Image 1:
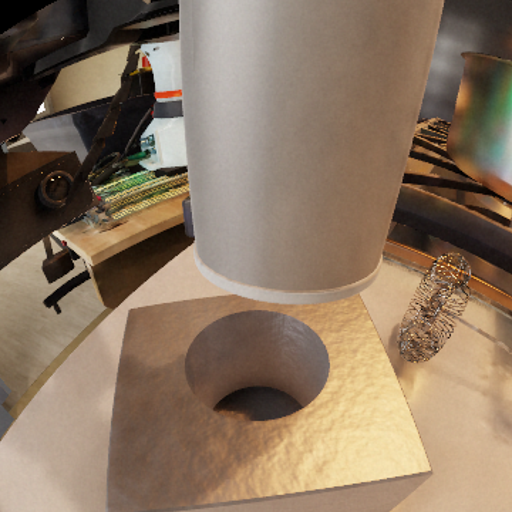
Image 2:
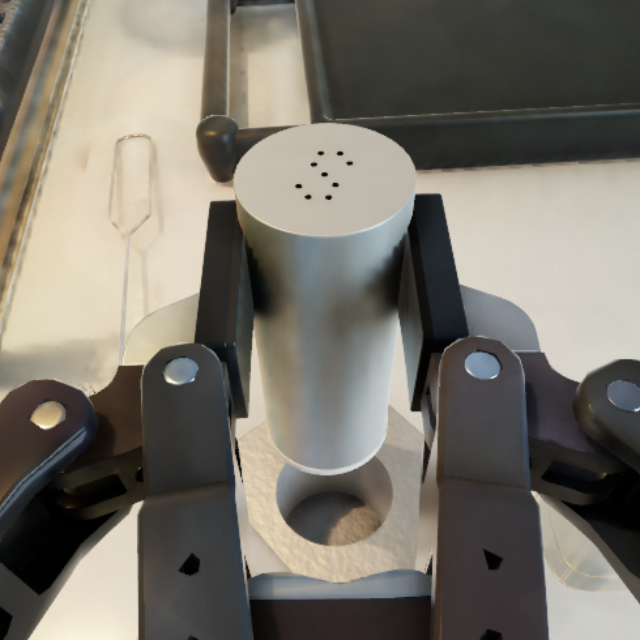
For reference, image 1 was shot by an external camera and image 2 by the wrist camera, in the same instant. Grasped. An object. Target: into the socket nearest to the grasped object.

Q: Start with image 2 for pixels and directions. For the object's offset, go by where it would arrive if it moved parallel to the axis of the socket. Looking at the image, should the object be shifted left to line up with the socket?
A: No

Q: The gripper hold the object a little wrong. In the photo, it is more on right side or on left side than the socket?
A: Left side

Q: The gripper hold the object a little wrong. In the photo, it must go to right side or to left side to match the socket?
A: Right side

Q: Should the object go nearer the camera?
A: Yes

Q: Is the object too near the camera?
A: No
